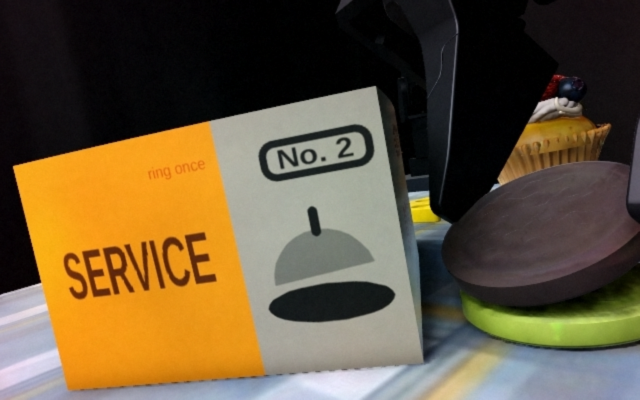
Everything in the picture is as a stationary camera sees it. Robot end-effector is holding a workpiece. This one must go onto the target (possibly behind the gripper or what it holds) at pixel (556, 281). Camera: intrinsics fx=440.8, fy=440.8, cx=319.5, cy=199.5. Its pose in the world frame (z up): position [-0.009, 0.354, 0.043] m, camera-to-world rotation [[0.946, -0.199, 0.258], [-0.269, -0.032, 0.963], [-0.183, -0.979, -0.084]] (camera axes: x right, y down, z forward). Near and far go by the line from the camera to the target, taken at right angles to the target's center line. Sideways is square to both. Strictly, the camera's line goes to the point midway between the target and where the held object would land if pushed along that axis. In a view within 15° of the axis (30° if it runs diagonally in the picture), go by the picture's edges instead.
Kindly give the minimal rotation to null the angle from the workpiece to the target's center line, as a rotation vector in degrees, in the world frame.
[-6, 24, 0]
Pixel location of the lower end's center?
(544, 238)
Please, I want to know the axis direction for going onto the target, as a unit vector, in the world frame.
[0.00, 0.00, -1.00]
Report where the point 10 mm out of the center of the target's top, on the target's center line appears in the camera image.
(550, 240)
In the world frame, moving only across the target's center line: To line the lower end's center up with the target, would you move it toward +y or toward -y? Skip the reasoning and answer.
+y
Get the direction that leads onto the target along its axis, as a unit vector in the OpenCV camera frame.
[0.18, 0.98, 0.08]
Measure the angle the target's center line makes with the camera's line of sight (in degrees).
72
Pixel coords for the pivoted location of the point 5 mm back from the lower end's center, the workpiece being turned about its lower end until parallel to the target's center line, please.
(541, 216)
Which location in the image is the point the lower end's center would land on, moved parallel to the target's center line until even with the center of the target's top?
(551, 285)
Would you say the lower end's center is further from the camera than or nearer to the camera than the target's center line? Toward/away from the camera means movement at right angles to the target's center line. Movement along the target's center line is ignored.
nearer
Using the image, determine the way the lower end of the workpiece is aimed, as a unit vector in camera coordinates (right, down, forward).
[0.53, 0.80, 0.27]
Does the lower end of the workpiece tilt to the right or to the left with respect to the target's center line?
right
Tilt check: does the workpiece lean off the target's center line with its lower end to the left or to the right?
right
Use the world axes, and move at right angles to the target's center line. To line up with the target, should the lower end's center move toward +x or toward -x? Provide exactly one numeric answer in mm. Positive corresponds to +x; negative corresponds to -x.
2.7
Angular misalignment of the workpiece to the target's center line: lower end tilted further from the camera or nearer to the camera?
further
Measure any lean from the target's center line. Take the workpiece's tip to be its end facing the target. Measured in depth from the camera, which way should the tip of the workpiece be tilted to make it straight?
Toward the camera
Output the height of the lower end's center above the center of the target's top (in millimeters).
11.1
